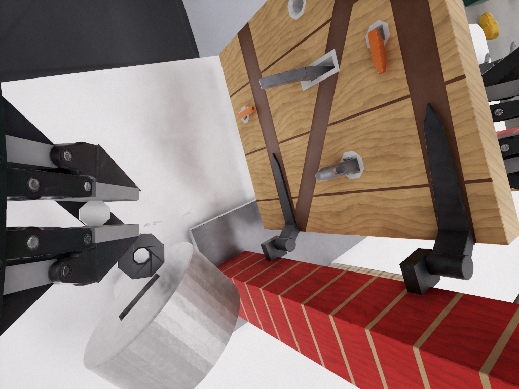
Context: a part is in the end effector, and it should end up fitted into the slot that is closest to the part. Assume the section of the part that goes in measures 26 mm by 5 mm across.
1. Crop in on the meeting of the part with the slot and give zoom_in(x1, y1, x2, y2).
zoom_in(50, 170, 240, 360)
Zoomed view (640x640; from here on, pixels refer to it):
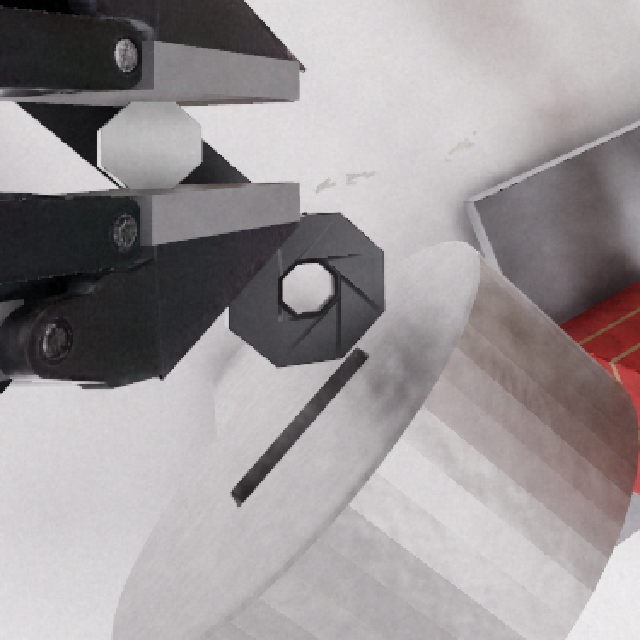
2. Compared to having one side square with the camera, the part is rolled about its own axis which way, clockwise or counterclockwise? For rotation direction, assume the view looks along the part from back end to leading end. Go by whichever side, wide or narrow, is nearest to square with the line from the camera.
counterclockwise
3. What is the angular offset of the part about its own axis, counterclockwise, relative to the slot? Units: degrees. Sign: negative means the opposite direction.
0
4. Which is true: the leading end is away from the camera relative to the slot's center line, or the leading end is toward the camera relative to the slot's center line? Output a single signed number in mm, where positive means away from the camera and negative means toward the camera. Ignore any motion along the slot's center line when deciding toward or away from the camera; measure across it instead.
-3.3
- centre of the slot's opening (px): [301, 422]
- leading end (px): [360, 332]
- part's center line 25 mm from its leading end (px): [254, 242]
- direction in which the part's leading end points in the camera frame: [0.62, 0.71, 0.33]
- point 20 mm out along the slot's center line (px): [212, 354]
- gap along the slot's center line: 3.6 mm
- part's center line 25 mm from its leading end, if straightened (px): [254, 243]
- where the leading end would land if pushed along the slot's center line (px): [375, 345]
